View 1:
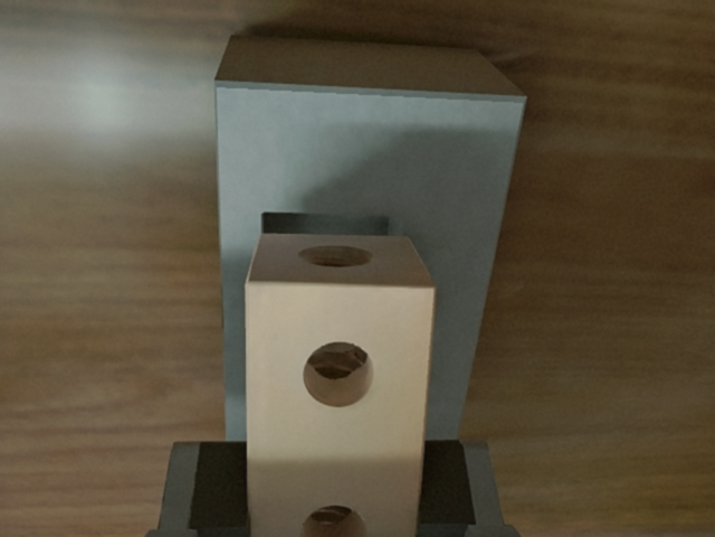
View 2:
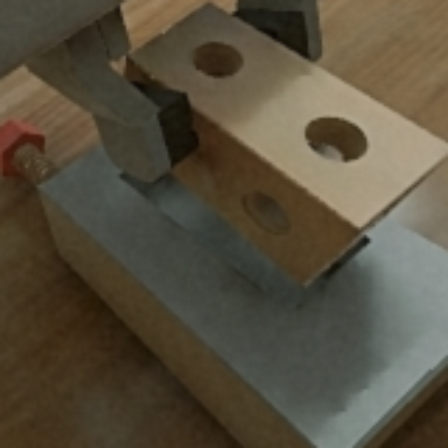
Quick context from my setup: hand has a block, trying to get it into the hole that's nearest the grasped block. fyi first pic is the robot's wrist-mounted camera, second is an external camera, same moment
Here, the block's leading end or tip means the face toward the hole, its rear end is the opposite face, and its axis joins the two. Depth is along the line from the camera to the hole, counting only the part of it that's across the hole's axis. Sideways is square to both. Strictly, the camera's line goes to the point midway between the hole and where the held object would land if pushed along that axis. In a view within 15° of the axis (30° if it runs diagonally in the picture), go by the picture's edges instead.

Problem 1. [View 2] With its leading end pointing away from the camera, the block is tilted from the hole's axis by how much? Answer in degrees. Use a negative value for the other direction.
6.6

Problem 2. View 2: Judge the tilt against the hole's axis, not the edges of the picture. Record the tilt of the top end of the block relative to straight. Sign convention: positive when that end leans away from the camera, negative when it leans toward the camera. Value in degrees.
-6.6°

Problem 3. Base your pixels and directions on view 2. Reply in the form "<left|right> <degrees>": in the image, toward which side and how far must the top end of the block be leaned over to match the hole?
left 11.1

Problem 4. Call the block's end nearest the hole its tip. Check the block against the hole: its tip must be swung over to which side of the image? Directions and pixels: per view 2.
Right

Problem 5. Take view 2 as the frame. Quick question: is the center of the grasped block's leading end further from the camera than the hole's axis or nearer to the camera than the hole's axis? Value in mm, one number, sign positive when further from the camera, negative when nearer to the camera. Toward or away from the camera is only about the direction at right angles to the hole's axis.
-1

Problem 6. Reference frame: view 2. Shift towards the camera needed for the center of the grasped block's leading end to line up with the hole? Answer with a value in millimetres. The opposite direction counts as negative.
-1

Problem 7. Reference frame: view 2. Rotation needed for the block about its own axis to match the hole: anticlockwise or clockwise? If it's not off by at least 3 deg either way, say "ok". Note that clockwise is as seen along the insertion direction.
ok
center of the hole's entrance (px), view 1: (326, 333)
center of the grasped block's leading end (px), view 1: (330, 375)
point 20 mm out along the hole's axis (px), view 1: (330, 390)
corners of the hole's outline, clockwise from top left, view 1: (261, 211), (404, 216), (378, 431), (260, 432)
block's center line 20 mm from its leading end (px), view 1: (334, 425)
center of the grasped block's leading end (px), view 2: (237, 168)
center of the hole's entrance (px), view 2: (229, 203)
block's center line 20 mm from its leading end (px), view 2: (259, 123)
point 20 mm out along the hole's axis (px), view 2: (231, 158)
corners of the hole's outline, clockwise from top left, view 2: (117, 175), (184, 126), (373, 239), (290, 310)
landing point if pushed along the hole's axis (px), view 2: (235, 207)
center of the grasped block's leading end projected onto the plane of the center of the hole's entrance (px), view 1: (326, 326)

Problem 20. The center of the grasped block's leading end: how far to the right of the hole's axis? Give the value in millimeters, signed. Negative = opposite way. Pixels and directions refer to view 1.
0
